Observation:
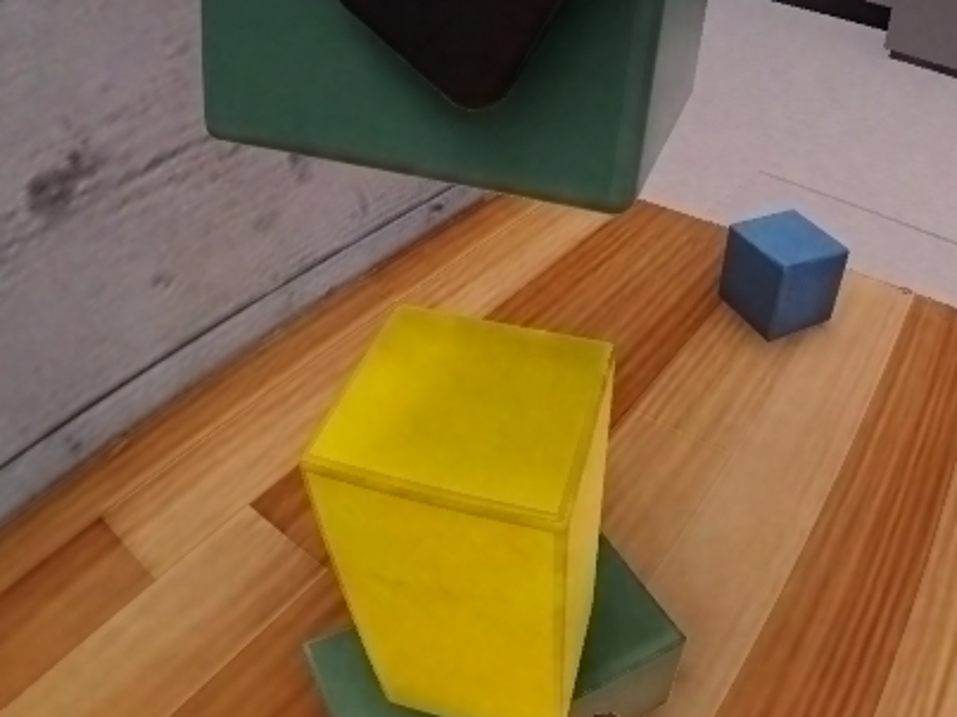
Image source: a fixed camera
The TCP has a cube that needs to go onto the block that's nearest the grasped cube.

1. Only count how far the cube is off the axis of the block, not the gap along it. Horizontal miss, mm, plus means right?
1.9 mm
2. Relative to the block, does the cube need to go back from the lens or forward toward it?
Back from the lens, 7.4 mm.
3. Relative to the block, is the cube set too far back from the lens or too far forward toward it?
Too far forward toward the lens, 7.4 mm.
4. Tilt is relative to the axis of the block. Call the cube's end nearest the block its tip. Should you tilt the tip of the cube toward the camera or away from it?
away
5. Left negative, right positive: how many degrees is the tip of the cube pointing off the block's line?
-4°
